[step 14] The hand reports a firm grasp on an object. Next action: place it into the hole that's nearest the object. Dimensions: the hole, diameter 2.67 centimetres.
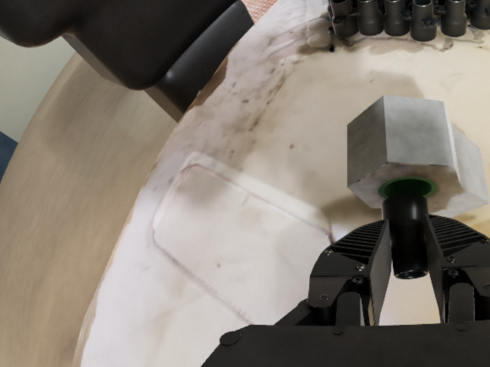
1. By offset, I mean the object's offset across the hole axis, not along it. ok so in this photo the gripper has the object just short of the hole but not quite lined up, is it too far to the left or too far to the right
too far to the left
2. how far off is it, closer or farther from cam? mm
farther, 6 mm
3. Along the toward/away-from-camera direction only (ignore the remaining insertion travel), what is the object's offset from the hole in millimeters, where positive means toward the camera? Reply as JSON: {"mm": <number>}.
{"mm": -6}
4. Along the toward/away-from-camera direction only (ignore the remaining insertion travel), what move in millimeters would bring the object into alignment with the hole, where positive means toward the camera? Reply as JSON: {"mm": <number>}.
{"mm": 6}
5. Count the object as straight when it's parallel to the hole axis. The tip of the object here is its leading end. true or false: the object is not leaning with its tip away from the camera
false
